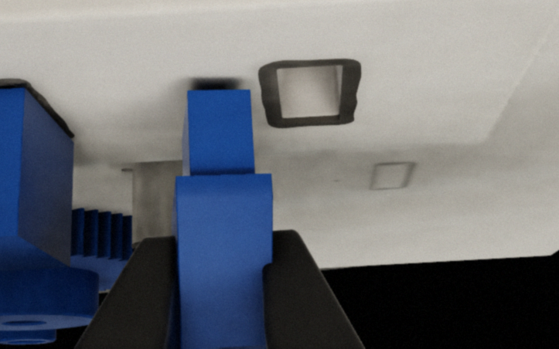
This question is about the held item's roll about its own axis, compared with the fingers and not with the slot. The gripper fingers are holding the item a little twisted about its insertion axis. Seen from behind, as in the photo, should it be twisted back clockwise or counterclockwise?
Counterclockwise
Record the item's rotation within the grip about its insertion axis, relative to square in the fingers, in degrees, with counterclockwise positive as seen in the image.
-9°
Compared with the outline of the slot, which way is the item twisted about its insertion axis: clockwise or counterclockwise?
It's twisted clockwise.
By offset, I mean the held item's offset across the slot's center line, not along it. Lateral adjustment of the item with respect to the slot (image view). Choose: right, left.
Right
